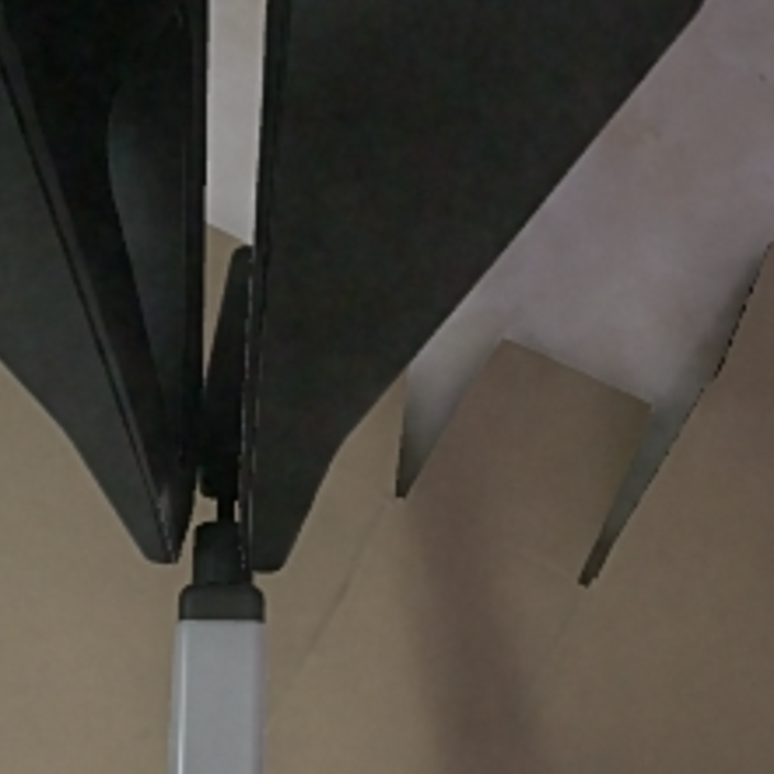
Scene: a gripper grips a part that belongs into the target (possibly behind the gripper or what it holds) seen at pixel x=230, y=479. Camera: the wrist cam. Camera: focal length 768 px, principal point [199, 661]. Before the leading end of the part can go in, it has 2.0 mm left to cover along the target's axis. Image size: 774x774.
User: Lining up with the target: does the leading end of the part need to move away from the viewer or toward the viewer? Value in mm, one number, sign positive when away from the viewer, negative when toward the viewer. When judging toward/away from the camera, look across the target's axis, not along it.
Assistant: 0
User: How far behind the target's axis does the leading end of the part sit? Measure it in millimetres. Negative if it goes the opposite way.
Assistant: 0
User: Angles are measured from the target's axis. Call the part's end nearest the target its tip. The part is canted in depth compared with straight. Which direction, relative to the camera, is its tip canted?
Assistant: Toward the camera
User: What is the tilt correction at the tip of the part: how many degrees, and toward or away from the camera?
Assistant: 4° away from the camera
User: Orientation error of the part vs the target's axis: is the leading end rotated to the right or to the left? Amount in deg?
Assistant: left, 8 degrees
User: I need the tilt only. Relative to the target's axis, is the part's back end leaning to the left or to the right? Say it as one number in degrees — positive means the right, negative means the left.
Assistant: +8
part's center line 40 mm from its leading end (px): [218, 748]
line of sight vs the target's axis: 59 degrees
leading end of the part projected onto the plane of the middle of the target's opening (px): [228, 480]
